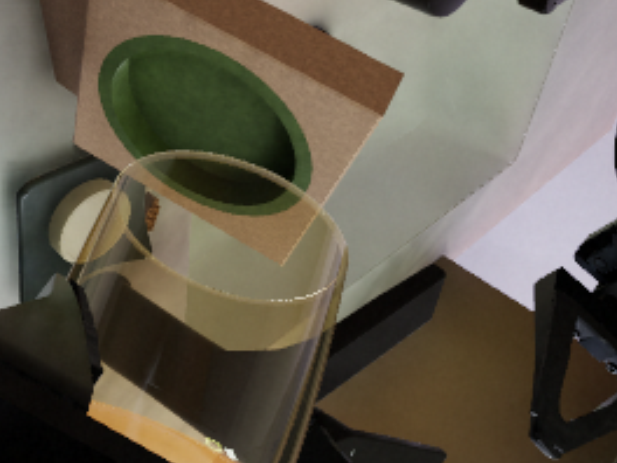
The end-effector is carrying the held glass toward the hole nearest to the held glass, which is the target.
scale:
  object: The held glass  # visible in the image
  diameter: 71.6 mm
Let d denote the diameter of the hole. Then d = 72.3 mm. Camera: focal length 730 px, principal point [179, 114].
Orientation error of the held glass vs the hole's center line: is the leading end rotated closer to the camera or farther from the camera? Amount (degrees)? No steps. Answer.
3 deg farther
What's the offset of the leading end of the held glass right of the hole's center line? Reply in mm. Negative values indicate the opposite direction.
+24.5
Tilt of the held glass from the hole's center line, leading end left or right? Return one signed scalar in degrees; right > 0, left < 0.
-9
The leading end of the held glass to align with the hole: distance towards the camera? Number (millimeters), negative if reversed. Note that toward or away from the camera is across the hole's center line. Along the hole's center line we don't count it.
-20.2
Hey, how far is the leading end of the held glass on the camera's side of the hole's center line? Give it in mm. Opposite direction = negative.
+20.2
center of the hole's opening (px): [199, 133]
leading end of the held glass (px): [225, 233]
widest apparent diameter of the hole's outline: 208 px
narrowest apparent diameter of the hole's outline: 121 px
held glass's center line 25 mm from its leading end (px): [199, 306]
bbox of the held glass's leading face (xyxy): [112, 148, 349, 302]
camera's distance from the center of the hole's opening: 25.5 cm
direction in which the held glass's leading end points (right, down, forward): [0.33, -0.70, 0.64]
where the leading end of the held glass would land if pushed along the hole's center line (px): [280, 142]
